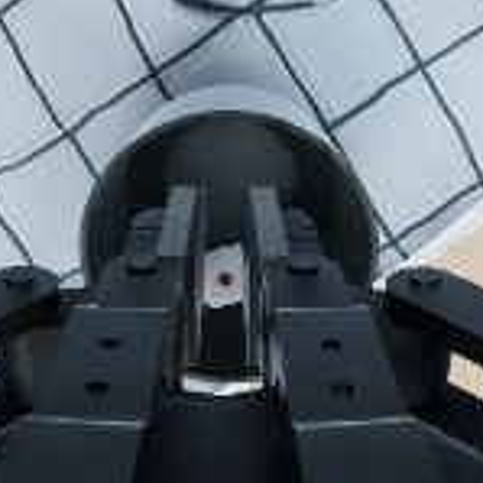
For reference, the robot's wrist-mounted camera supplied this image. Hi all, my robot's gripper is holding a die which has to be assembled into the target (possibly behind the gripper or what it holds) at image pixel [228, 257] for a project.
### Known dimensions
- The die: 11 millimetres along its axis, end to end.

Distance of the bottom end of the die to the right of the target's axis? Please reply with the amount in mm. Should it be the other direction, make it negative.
-1
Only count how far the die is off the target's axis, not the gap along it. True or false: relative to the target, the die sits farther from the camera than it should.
False
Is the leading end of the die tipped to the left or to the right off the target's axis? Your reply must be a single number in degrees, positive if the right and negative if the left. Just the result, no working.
0
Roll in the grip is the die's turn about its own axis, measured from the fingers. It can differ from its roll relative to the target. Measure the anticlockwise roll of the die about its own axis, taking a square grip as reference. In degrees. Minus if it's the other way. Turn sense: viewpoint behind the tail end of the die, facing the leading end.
+17
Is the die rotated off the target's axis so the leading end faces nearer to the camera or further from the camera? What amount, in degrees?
further, 15 degrees
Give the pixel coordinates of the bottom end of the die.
[225, 271]
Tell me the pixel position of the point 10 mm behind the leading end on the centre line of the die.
[225, 278]
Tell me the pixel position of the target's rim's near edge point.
[232, 117]
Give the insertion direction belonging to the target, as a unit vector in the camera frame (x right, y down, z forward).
[0.00, -0.13, 0.99]
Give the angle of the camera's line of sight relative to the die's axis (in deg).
9 degrees
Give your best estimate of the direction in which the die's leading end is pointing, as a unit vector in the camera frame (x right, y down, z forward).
[-0.01, 0.13, 0.99]
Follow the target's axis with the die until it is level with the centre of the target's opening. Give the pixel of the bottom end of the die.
[226, 241]
